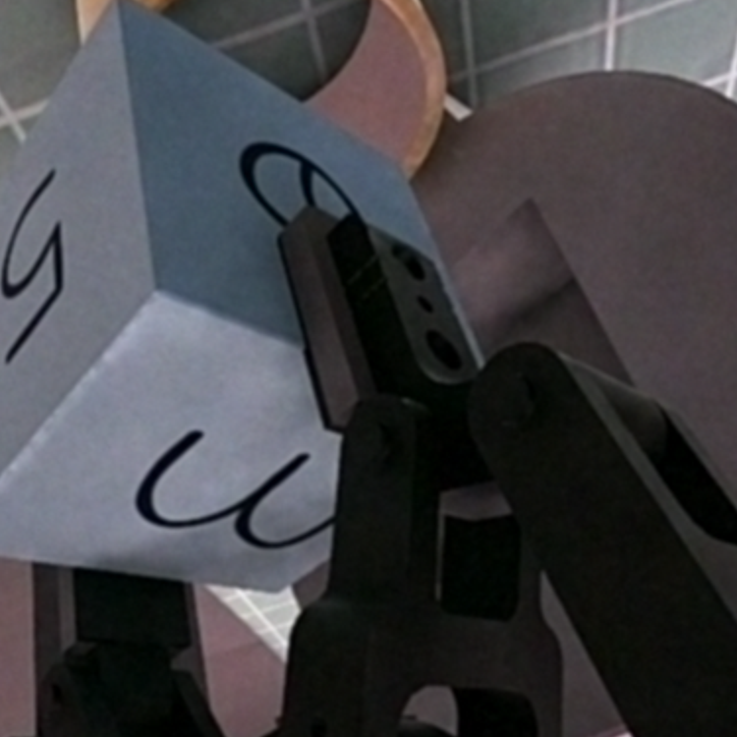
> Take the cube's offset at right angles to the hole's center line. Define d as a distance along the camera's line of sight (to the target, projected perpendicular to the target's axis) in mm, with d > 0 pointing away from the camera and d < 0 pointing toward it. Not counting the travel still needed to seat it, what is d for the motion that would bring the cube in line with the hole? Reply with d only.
-3

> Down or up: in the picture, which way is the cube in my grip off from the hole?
down
